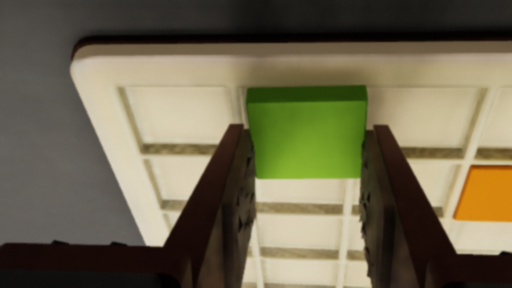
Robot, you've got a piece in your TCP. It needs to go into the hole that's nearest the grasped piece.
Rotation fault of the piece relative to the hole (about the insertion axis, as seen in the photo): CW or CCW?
CCW
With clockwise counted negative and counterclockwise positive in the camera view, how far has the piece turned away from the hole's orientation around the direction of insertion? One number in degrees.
+2°
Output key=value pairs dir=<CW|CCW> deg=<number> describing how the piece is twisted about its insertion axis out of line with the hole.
dir=CCW deg=2
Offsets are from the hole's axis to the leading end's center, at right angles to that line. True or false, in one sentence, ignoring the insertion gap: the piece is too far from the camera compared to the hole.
False, it is not too far from the camera.
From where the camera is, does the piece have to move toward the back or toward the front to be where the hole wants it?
back
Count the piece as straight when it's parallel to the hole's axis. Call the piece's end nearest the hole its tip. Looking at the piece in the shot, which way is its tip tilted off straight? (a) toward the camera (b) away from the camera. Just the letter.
b
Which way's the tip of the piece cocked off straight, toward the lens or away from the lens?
Away
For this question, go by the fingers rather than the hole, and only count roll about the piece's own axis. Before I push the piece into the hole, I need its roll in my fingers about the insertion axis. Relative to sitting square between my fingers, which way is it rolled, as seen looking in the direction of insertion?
Counterclockwise
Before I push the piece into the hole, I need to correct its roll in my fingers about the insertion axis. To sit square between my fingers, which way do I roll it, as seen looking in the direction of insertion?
Clockwise
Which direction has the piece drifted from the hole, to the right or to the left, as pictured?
It has drifted to the right.
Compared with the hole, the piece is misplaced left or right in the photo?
Right
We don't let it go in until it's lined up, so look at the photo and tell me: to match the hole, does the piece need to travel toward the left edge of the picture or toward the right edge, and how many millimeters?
Toward the left edge, 2.7 mm
